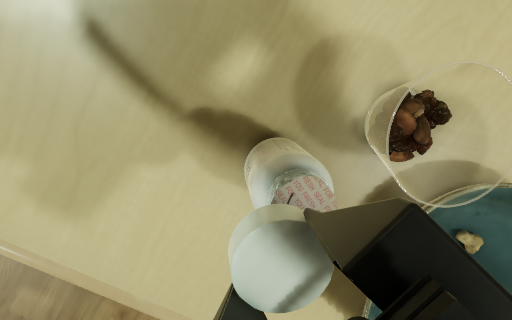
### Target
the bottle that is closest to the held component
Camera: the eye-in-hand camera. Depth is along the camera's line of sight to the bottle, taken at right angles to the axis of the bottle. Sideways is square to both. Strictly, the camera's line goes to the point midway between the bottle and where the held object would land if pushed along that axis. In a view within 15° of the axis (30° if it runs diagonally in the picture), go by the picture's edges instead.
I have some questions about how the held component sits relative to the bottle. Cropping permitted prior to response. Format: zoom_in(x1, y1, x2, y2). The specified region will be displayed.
zoom_in(150, 60, 410, 320)
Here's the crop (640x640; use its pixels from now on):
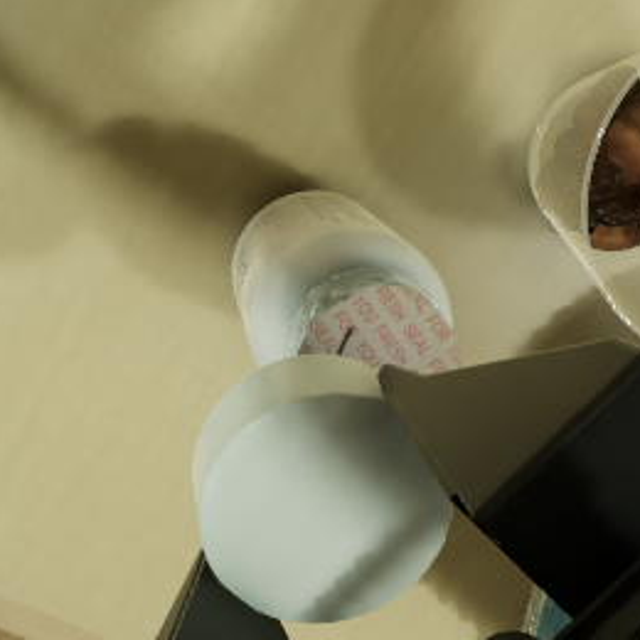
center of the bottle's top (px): (381, 370)
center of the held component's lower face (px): (310, 463)
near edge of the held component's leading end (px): (259, 367)
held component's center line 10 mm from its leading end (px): (320, 491)
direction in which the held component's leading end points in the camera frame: [-0.12, -0.24, 0.96]
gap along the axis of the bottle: 2.27 cm
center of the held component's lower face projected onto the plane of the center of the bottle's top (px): (292, 411)
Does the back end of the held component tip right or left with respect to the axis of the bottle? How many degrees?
0°
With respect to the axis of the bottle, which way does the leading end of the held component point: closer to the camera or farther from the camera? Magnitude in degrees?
1° closer
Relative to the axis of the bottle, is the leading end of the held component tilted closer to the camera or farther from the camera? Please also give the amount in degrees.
1° closer
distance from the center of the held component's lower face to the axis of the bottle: 2.13 cm
